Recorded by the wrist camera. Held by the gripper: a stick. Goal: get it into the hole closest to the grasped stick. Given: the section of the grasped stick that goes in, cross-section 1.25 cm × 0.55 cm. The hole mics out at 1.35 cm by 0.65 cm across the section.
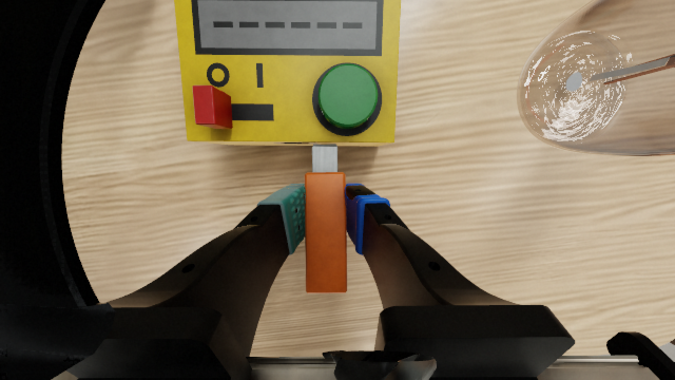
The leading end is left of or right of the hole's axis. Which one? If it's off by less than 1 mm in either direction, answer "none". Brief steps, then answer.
Leading end at (325, 144), hole at (295, 143)
Gap along the axis ≈ 1.4 mm
Pushed straight in, it lands at (325, 141)
Its miss has a component of 29.2 px right
Scale that way ≈ 1.9 px/mm
Offset = 29.2 / 1.9 = 15.4 mm
Final answer: Right

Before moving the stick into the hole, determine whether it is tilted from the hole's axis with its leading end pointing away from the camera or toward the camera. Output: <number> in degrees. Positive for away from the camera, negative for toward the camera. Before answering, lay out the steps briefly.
If it were straight, the stick would be seen about 87° from end-on
It's seen about 78° from end-on
Its tail end leans 87 - 78 = 9° toward the camera, so its leading end points away from the camera
Final answer: 9

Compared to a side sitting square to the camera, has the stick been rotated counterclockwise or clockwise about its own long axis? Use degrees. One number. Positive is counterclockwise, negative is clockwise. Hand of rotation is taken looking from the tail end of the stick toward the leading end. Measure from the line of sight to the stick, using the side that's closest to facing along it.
4
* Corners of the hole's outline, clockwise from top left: (280, 142), (307, 142), (309, 143), (284, 143)
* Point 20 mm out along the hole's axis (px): (296, 178)
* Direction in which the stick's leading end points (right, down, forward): [-0.01, -1.00, 0.02]
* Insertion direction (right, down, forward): [0.01, -0.99, -0.15]
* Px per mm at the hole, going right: 1.8
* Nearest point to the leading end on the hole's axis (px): (295, 145)
